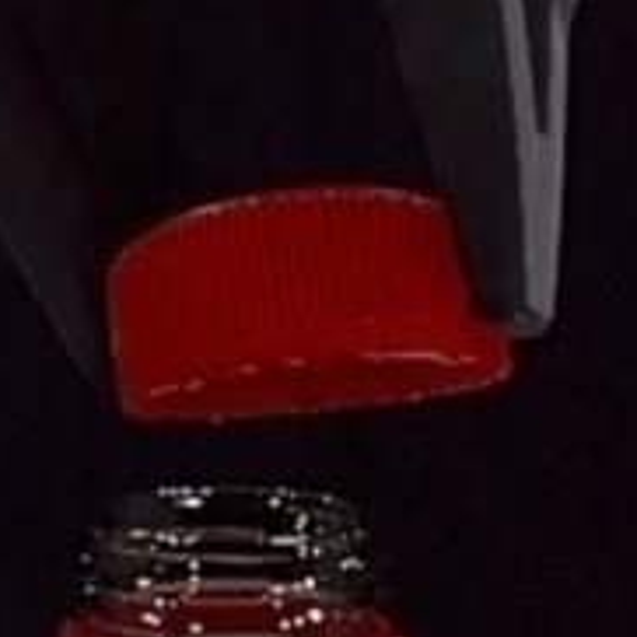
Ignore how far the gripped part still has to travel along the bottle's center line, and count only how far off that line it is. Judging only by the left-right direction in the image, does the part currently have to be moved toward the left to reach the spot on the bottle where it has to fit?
Yes
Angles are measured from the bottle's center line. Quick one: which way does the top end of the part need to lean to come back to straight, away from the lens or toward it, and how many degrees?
Toward the lens, 9°
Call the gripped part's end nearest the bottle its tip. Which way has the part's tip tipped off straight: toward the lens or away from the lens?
Toward the lens, by 9°.
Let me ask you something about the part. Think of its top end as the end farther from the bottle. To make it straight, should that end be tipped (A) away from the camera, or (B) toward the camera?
B
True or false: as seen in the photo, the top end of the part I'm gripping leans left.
True
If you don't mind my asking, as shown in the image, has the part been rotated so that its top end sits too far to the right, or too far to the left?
Its top end sits 8° too far to the left.
